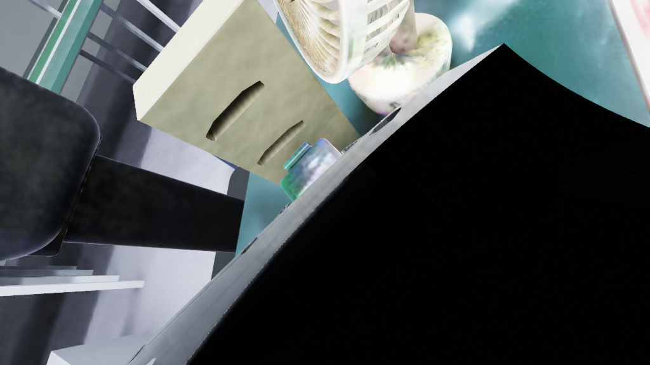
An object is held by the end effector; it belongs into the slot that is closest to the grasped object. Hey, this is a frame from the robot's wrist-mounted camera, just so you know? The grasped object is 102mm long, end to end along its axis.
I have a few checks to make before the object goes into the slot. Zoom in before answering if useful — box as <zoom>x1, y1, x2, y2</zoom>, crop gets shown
<zoom>210, 100, 340, 230</zoom>
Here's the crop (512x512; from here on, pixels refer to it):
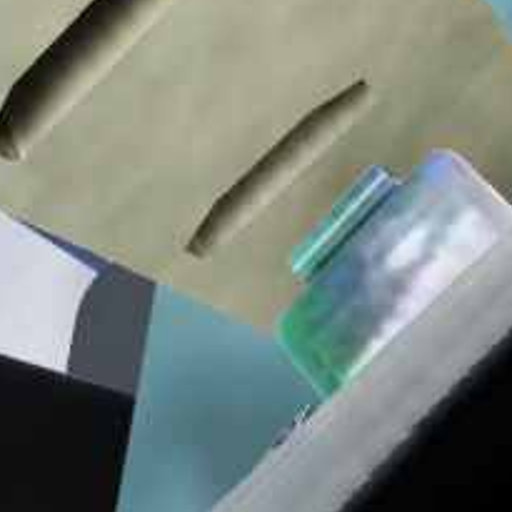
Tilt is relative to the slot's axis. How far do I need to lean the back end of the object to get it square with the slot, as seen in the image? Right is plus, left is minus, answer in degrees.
-6.5°
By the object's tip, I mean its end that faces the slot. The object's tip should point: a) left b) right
b
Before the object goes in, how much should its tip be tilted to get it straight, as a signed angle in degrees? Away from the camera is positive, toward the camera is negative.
+2.8°
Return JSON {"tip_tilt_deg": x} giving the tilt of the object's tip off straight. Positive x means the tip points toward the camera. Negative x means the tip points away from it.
{"tip_tilt_deg": 2.8}
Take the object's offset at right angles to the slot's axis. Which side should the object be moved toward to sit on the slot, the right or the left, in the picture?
left
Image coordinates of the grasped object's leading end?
[335, 211]
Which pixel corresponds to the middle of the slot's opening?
[276, 170]
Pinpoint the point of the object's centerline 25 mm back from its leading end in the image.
[406, 293]
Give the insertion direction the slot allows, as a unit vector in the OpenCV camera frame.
[-0.48, -0.70, 0.52]
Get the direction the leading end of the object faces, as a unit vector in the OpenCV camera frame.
[-0.59, -0.66, 0.47]
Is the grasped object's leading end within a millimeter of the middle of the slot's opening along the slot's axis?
no
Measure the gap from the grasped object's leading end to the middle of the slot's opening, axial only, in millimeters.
16.5 mm
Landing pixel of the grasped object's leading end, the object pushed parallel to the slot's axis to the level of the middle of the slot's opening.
[301, 160]
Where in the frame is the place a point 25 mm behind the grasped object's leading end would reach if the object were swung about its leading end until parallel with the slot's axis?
[392, 298]
